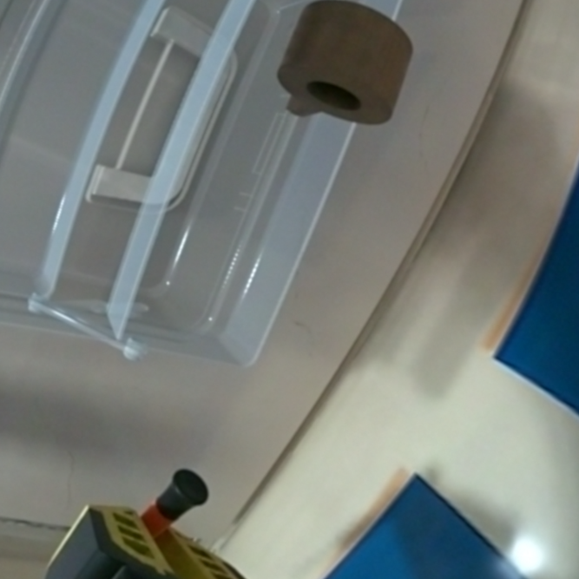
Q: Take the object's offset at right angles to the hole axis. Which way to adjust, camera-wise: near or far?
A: Far.

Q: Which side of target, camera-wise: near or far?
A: Near.

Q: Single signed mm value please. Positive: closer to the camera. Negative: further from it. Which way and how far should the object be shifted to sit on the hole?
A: -15.6

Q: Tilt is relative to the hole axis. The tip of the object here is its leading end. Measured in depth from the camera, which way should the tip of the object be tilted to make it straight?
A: Away from the camera

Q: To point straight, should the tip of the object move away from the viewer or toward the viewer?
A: away

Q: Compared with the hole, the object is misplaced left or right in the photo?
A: Right

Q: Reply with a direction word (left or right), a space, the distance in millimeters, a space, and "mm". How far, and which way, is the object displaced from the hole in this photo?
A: right 5.2 mm

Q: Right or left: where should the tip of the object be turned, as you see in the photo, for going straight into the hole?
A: left

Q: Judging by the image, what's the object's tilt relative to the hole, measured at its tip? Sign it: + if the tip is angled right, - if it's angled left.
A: 18°

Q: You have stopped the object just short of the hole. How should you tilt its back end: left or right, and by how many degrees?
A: Right, 18°
